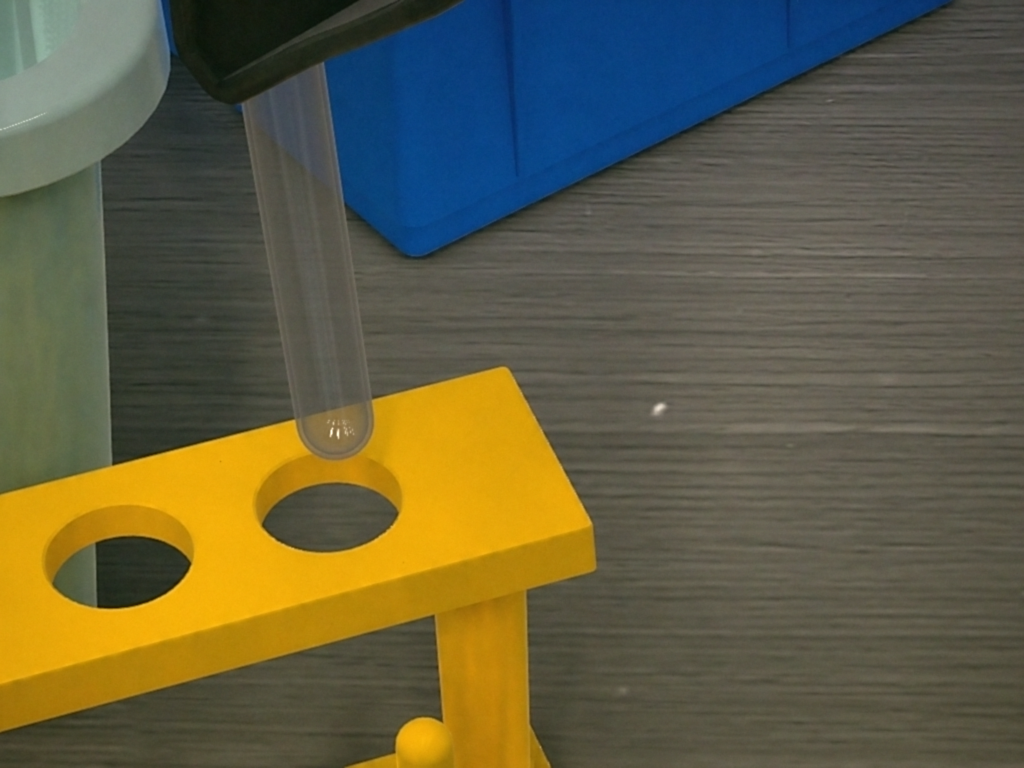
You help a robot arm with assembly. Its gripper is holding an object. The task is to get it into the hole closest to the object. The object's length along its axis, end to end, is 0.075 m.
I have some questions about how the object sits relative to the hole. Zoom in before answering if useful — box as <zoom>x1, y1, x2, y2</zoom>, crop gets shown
<zoom>180, 200, 640, 660</zoom>
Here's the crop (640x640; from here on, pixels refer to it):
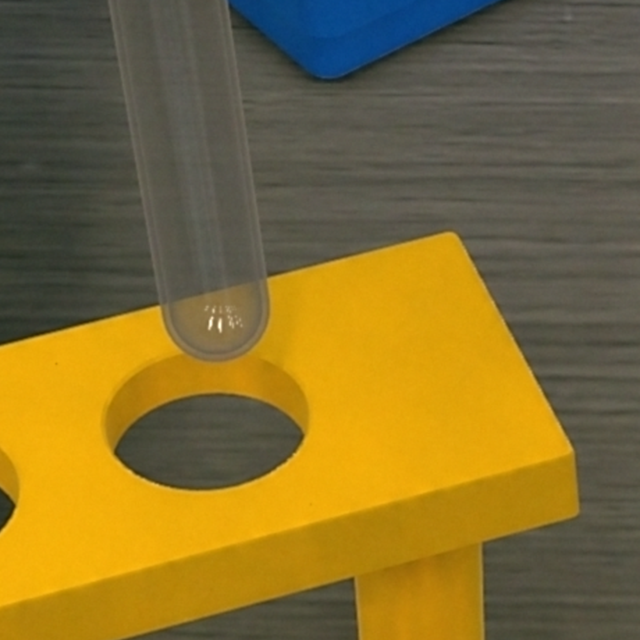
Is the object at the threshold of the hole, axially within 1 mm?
no
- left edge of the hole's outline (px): (104, 425)
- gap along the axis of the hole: 4.6 mm
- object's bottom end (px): (222, 350)
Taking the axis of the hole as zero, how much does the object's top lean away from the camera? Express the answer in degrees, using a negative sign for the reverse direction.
3.4
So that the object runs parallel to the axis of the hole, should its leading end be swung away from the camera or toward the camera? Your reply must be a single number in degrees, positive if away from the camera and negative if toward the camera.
3.4
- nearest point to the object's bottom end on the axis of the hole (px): (204, 384)
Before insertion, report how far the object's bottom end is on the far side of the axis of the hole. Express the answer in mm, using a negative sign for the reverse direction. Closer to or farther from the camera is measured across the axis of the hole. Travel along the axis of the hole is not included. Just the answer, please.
5.1
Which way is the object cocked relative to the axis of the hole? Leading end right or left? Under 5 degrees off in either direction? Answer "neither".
neither
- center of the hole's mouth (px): (206, 416)
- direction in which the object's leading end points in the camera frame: [0.09, 0.78, 0.62]
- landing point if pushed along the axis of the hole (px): (225, 382)
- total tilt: 4.7 degrees
